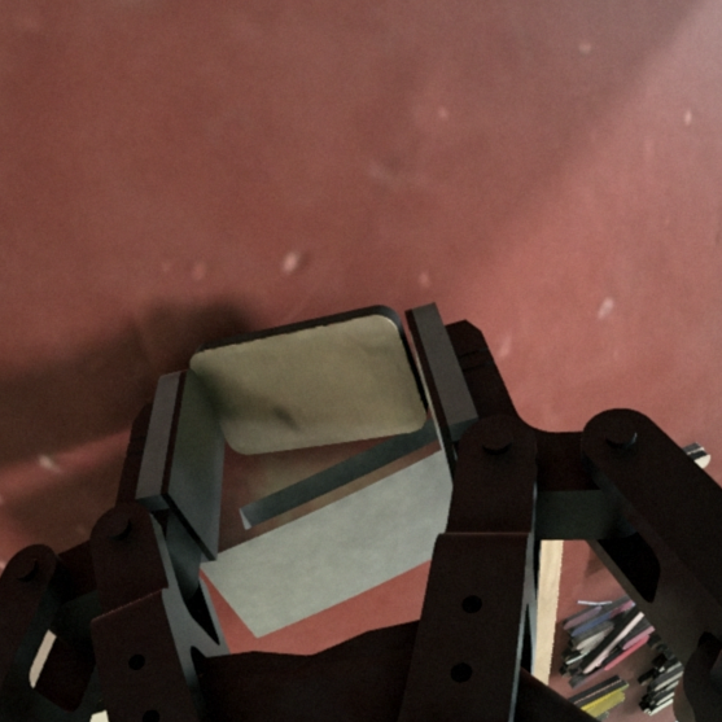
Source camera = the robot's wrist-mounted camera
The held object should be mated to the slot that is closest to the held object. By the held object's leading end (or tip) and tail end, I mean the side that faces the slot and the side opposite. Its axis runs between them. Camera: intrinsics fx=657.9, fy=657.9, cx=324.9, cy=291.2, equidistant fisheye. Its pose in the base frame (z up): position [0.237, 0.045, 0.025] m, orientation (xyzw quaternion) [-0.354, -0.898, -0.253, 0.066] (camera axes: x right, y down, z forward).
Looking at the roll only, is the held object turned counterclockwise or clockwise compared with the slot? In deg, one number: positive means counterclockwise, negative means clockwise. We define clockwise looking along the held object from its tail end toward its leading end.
-29.4

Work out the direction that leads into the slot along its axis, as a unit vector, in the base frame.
[0.35, 0.94, 0.00]

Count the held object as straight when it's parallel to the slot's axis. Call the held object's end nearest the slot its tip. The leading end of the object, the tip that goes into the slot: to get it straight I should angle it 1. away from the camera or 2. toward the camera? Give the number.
1

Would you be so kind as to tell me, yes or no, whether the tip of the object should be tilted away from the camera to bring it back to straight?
Yes

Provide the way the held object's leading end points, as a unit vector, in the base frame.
[0.36, 0.92, 0.16]

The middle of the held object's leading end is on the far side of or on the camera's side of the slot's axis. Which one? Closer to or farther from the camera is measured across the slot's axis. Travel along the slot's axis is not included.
Far side

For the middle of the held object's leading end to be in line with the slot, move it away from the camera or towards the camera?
Towards

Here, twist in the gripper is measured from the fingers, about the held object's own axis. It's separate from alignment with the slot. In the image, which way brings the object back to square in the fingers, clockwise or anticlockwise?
anticlockwise

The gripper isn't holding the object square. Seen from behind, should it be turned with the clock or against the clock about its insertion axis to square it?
It should be turned against the clock.

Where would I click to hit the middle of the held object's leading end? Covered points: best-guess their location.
(329, 438)

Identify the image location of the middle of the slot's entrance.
(344, 472)

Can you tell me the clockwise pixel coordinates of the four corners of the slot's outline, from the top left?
(239, 508), (438, 414), (451, 432), (245, 529)

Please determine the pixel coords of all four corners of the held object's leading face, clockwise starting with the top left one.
(244, 443), (428, 416), (426, 430), (238, 456)

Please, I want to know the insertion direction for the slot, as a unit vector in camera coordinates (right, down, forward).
[0.30, 0.82, 0.49]

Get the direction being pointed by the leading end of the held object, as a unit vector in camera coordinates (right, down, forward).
[0.34, 0.88, 0.35]

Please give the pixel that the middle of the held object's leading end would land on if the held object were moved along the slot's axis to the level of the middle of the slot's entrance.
(335, 452)
